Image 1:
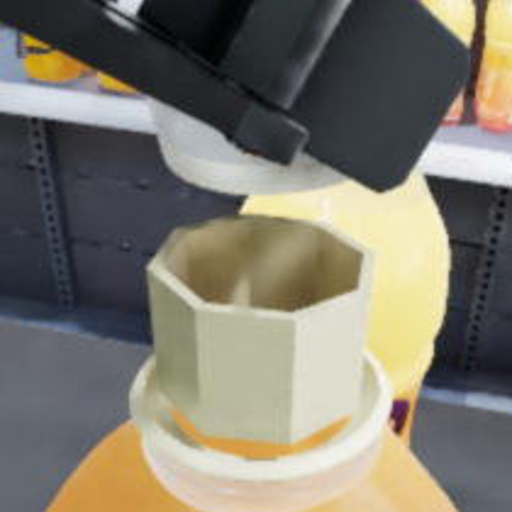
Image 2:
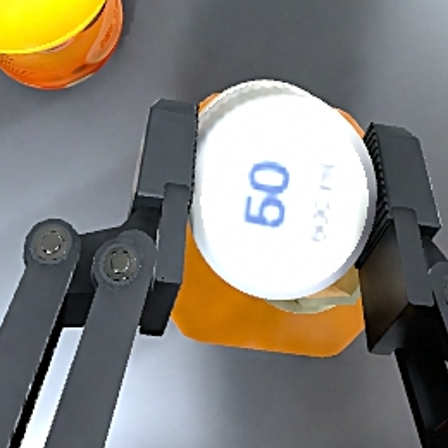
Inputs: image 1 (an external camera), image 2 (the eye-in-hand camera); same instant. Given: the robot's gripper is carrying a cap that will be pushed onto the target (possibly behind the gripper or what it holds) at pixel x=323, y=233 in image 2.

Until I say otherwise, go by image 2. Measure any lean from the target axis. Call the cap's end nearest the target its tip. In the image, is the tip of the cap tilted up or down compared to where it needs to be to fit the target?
up
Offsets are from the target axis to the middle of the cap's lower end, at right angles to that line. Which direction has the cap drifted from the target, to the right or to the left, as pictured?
It has drifted to the left.
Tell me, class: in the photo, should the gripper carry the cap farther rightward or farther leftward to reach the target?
It should carry it farther rightward.
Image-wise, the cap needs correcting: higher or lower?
Lower
